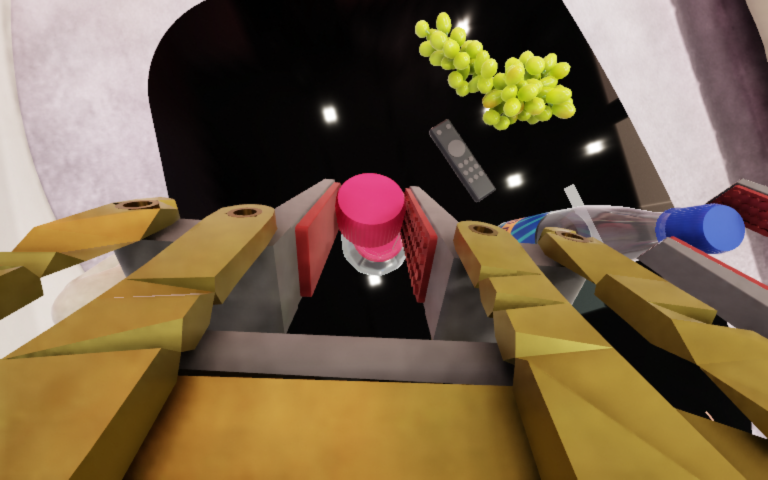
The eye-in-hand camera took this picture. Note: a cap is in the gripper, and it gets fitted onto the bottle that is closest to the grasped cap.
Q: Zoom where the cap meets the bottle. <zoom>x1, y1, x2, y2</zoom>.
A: <zoom>310, 170, 420, 280</zoom>
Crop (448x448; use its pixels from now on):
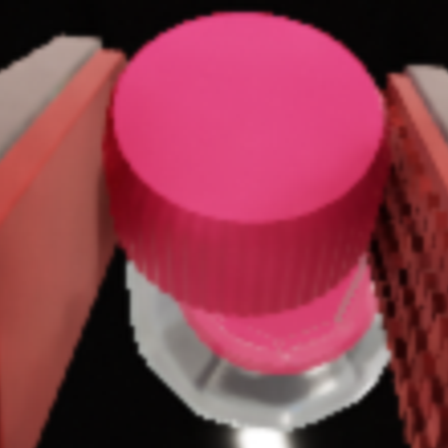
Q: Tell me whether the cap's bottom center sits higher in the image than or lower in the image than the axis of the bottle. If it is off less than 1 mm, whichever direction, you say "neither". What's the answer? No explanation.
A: Higher
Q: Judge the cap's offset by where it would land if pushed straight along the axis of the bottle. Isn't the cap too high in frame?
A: Yes
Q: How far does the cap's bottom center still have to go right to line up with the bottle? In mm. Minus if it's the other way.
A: 5.1
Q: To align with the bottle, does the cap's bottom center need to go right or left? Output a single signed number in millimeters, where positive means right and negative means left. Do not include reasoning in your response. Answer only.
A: 5.1
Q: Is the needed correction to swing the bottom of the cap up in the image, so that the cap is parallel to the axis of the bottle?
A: Yes
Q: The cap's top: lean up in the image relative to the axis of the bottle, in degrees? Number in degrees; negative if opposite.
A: 27
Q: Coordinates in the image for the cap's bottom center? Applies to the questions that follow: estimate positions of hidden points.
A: [244, 201]
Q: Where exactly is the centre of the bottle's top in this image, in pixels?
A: [284, 256]
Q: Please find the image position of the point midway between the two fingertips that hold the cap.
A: [247, 156]
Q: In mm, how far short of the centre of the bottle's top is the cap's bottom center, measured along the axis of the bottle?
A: Unclear from nearly end-on: about 8 to 21 mm. A side view would settle it.
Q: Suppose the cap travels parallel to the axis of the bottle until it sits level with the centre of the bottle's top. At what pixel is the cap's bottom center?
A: [245, 216]
